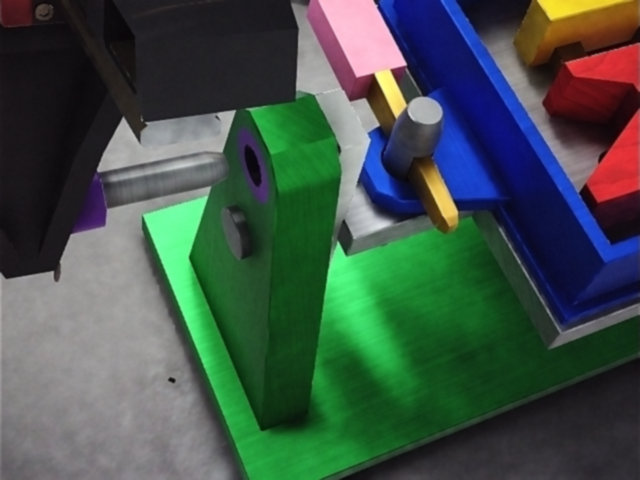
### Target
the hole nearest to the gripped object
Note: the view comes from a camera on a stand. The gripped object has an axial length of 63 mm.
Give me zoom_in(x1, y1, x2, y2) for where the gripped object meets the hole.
zoom_in(110, 50, 350, 290)
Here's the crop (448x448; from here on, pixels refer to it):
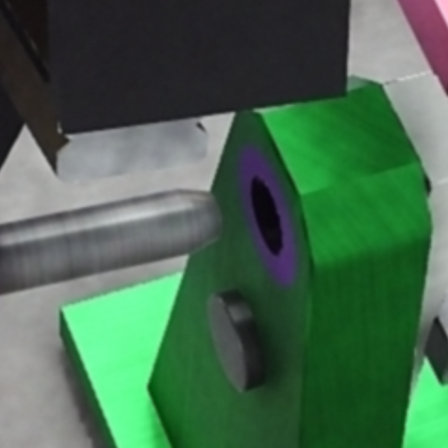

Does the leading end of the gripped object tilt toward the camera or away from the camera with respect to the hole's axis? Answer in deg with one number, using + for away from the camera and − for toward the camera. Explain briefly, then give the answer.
If it were straight, the gripped object would be seen about 75° from end-on
It's seen about 72° from end-on
Its rear end leans 75 - 72 = 3° toward the camera, so its leading end points away from the camera
=> 3

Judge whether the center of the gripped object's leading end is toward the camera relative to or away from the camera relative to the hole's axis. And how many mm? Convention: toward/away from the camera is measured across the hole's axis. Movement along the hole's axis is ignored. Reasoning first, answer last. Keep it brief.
Leading end at (214, 214), hole at (267, 215)
Gap along the axis ≈ 6.9 mm
Pushed straight in, it lands at (267, 198)
Its miss has a component of 4.6 px toward the camera
Scale that way ≈ 2.3 px/mm
Offset = 4.6 / 2.3 = 2.0 mm
=> toward, 2.0 mm

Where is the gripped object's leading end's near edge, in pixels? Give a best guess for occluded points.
(222, 212)

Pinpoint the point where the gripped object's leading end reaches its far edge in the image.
(205, 217)

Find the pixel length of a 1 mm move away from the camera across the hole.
2.3

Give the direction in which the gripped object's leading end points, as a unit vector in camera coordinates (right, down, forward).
[0.89, -0.23, 0.39]
